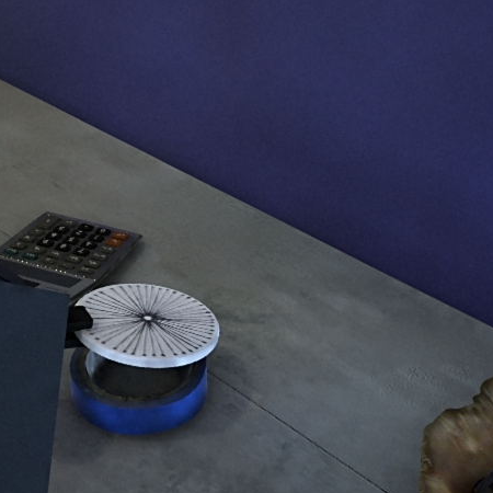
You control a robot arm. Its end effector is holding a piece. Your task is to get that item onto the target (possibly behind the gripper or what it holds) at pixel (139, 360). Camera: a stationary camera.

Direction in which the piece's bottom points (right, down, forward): [-0.21, 0.90, 0.39]
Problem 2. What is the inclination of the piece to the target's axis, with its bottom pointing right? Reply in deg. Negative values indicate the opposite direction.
-7
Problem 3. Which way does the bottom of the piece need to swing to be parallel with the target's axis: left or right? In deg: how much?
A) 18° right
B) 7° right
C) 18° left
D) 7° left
B
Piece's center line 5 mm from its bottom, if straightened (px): (146, 321)
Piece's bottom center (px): (146, 327)
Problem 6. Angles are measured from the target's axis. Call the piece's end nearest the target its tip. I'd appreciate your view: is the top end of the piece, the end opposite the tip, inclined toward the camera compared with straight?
No
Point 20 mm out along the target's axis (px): (140, 339)
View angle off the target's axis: 48°
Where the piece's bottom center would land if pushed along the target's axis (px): (146, 347)
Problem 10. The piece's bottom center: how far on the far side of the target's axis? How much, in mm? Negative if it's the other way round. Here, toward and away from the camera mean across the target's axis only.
15.0
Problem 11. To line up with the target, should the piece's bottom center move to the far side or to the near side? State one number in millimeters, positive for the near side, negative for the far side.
15.0
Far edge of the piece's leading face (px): (145, 292)
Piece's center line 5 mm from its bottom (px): (147, 321)
